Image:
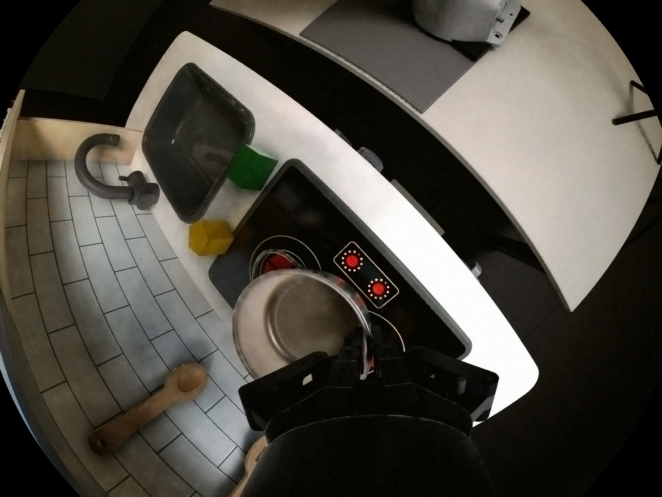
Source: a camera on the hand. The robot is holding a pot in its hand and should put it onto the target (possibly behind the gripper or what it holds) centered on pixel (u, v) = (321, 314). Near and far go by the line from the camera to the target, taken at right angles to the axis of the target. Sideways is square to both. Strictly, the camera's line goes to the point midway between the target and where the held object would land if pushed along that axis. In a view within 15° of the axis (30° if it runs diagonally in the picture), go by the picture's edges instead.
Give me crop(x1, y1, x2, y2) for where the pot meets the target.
crop(220, 87, 630, 497)
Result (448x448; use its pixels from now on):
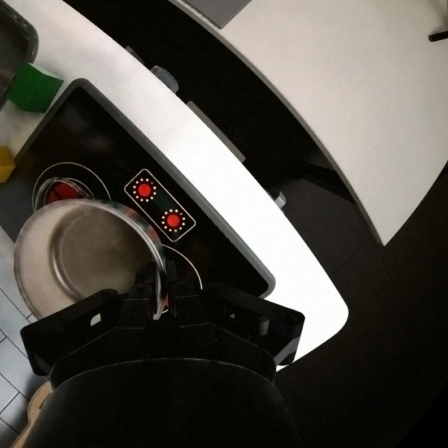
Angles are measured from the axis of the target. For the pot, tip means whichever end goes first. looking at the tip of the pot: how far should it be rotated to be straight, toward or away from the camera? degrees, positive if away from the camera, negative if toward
-7°
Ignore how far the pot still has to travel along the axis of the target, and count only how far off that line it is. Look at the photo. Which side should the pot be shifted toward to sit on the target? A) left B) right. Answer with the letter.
A
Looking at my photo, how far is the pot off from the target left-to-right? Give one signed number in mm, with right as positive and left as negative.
+1.9 mm
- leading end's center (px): (104, 259)
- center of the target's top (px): (111, 248)
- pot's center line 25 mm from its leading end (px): (94, 269)
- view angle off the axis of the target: 31 degrees
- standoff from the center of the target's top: 21.3 mm
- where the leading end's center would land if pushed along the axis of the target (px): (112, 250)
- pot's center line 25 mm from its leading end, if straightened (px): (93, 272)
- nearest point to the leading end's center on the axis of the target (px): (103, 257)
